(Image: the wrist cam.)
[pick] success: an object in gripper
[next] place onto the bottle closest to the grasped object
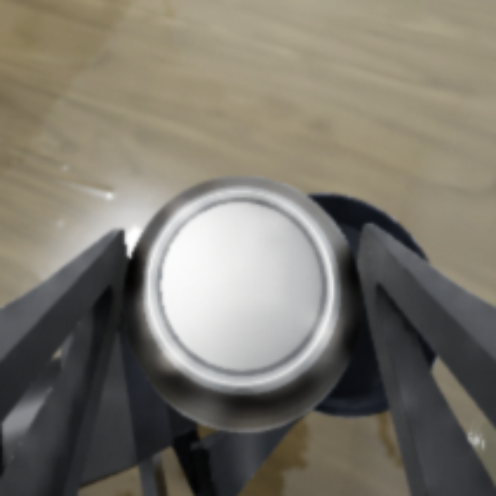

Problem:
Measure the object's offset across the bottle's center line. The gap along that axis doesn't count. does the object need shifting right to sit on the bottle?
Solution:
yes
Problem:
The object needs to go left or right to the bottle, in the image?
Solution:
Right
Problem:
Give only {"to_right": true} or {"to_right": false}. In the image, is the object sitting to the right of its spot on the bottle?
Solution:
{"to_right": false}
